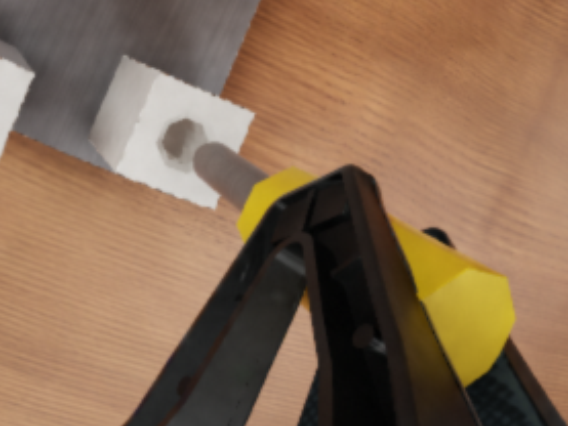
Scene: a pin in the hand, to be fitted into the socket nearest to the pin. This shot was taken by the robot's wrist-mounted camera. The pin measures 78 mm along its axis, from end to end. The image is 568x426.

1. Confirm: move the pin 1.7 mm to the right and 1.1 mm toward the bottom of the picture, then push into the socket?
Not yet. Tilt the pin's tail end 4° to the left and 5° toward the top of the picture, pivoting on its leading end. Then make that move, and slide it straight in.
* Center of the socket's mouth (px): x=187, y=142
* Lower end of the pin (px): x=203, y=154
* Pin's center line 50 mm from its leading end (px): x=333, y=250
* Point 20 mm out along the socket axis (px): x=215, y=161
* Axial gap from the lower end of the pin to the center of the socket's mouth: 17.7 mm
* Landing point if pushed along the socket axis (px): x=179, y=138
